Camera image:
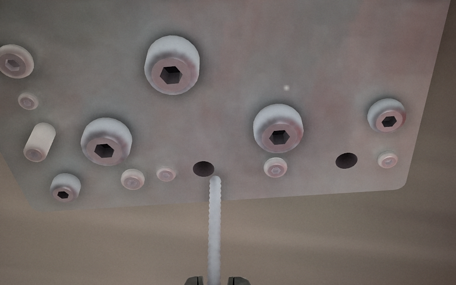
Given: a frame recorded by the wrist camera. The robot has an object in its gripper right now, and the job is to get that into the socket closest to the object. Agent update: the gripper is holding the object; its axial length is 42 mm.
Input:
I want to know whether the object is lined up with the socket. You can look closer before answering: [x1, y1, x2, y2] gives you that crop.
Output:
[130, 120, 280, 270]
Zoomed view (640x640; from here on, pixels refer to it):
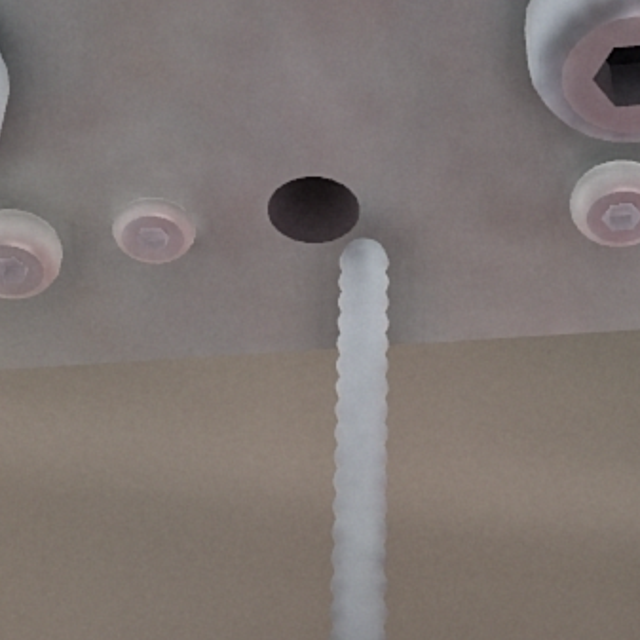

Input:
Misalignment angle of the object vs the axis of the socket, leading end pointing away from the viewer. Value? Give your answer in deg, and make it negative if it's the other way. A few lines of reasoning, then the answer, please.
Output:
Leading end at (364,252)
30 mm back along its center line: (358,633)
If it were straight, that would be at (362,639)
The difference has a component of 6.0 px toward the viewer
At about 10.52 px/mm, that's 6.0 / 10.52 = 0.6 mm
Its rear end leans asin(0.6 / 30) = 1° that way, so its leading end points away from the viewer
Final answer: +1
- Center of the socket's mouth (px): (313,210)
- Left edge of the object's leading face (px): (339,252)
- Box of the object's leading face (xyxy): [339, 235, 388, 270]
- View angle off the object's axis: 44°
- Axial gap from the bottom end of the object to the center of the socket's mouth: 1.6 mm
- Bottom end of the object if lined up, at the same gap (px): (313,227)
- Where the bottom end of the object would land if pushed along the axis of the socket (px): (364,235)
